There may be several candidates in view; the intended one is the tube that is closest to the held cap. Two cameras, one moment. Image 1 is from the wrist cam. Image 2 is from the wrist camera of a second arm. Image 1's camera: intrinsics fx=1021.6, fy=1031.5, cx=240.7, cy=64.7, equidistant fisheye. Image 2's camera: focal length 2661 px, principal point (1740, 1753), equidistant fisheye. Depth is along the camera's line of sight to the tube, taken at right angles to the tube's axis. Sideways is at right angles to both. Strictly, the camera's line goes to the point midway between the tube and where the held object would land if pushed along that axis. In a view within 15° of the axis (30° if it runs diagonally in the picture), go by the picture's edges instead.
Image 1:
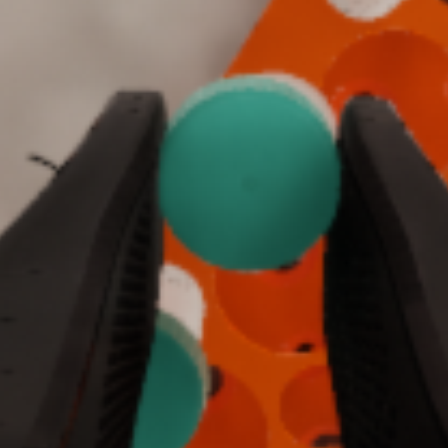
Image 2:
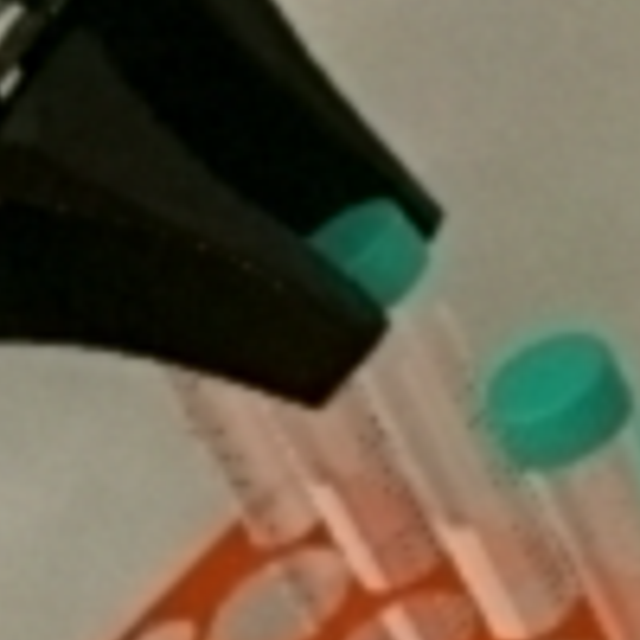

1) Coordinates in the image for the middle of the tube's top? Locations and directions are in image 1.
(272, 139)
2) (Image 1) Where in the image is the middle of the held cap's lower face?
(247, 165)
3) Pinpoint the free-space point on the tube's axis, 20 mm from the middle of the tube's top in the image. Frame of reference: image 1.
(278, 139)
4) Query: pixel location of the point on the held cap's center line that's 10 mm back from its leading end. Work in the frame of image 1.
(248, 182)
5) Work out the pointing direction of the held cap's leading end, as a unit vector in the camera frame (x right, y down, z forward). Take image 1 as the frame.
[0.00, -0.08, 1.00]
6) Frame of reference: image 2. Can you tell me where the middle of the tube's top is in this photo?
(400, 334)
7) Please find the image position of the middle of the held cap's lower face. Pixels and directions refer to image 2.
(372, 290)
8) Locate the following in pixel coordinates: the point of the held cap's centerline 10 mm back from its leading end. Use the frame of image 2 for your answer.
(340, 244)
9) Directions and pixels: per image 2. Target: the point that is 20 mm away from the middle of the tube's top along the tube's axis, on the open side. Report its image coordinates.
(354, 237)
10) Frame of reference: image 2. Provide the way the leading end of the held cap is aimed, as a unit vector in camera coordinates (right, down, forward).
[0.17, 0.35, 0.92]
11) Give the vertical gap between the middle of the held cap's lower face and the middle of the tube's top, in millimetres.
7.6 mm
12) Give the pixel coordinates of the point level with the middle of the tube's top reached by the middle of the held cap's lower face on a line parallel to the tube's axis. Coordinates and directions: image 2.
(389, 325)
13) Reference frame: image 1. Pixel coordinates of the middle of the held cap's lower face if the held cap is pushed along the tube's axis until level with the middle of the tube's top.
(247, 164)
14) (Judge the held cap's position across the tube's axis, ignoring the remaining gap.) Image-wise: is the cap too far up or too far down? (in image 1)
Too far down
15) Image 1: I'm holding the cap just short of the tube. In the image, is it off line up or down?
down
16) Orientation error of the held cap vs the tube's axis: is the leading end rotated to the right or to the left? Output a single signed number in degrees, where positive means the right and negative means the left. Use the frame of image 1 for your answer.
0
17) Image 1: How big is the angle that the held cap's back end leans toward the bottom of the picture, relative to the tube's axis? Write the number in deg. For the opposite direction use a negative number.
9
